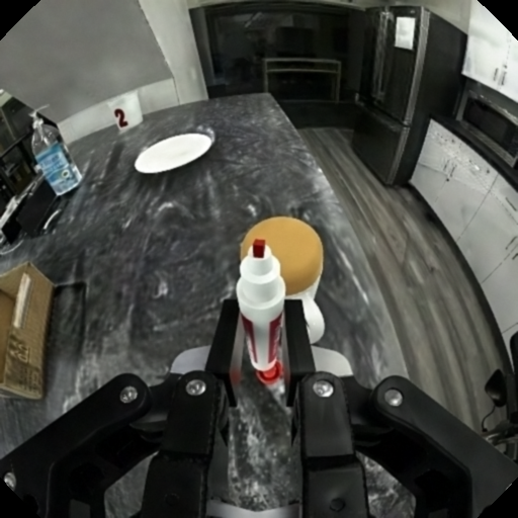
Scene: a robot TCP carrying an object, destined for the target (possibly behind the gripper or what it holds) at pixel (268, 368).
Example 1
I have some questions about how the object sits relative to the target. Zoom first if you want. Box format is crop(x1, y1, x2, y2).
crop(210, 300, 320, 410)
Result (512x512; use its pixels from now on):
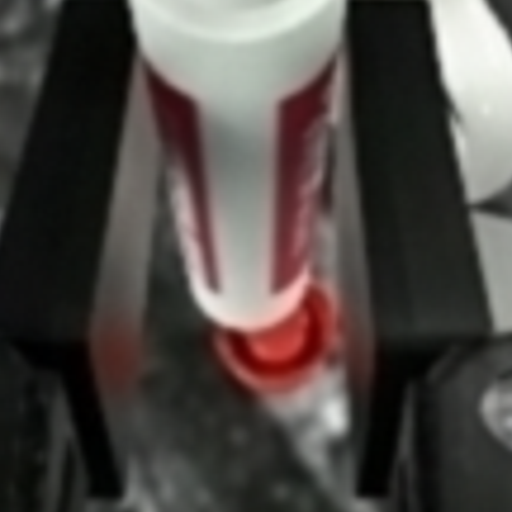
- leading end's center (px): [248, 276]
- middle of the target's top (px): [273, 319]
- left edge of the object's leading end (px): [190, 276]
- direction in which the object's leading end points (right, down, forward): [0.03, 0.64, 0.77]
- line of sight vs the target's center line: 10.1°
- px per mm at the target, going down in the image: 6.5

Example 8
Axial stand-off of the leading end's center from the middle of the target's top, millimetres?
Hard to tell when looking along the axis: about 0 to 10 mm. A side view would settle it.
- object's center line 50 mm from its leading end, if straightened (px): [227, 176]
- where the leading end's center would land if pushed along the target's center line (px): [249, 279]

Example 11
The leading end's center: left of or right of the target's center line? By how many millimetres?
left, 3.5 mm

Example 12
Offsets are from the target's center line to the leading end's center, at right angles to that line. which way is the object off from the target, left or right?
left

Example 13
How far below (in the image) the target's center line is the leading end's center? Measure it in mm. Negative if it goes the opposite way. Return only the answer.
-6.3

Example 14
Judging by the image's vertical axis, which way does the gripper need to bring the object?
Down

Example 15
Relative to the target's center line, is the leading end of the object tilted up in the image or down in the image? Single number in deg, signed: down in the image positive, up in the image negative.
2.9

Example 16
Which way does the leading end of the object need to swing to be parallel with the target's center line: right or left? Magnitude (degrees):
right, 2.0°

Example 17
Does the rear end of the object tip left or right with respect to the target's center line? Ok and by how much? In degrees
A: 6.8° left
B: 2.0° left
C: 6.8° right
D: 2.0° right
D
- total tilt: 3.5°
